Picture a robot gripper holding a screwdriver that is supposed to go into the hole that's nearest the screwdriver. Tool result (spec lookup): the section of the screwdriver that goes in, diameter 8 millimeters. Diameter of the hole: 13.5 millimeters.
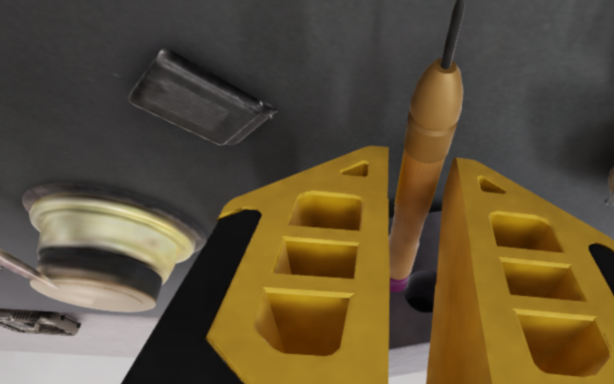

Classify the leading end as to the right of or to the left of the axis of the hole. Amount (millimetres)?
left, 10.0 mm
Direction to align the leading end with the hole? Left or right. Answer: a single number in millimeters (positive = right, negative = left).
10.0
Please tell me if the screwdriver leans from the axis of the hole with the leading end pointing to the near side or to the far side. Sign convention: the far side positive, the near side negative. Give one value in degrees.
-5
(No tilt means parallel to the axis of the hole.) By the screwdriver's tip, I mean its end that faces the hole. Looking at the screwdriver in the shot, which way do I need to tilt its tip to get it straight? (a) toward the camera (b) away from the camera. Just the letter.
b
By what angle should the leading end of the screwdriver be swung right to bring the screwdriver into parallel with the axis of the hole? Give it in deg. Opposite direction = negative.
1
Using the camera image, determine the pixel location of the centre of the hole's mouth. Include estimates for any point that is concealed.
x=426, y=290
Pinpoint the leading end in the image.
x=394, y=281
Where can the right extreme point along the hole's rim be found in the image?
x=447, y=296
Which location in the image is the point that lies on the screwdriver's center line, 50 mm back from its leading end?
x=417, y=185
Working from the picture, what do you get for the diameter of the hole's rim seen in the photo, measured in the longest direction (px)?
45 px
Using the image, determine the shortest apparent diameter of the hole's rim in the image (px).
42 px
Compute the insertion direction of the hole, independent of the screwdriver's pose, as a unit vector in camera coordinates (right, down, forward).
[-0.08, 0.45, 0.89]
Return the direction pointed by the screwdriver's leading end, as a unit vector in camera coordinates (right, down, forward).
[-0.12, 0.51, 0.85]
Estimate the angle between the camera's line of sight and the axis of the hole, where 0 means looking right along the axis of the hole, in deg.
20°
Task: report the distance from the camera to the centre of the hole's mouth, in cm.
14.8 cm
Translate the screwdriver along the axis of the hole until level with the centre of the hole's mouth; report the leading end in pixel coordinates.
x=394, y=283
